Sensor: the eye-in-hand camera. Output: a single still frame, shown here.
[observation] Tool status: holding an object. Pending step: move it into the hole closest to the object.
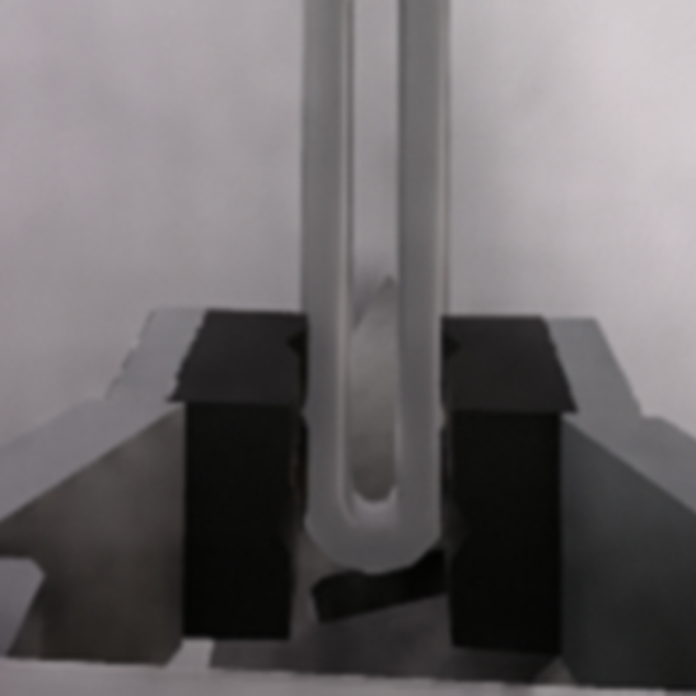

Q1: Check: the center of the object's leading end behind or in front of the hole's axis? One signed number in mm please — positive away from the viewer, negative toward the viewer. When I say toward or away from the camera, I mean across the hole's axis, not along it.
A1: -1.4
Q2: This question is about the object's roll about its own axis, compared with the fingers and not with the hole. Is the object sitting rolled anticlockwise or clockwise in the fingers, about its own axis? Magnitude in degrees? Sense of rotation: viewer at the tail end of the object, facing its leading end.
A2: 1 degree anticlockwise
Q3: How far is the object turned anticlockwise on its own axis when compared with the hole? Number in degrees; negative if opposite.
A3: 1
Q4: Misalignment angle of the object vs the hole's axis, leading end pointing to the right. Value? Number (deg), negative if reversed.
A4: -16
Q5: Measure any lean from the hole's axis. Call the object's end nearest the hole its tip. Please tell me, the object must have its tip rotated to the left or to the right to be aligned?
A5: To the right.
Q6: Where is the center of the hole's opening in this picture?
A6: (387, 584)
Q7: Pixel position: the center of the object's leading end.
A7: (373, 565)
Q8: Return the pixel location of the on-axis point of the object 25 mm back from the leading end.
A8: (374, 293)
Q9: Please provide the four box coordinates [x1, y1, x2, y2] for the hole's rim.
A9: [306, 542, 468, 627]
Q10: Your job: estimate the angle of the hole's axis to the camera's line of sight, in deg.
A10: 52
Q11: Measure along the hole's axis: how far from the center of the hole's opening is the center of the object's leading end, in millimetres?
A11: 3.2 mm
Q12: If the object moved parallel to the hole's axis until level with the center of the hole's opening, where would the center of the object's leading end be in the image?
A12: (382, 598)
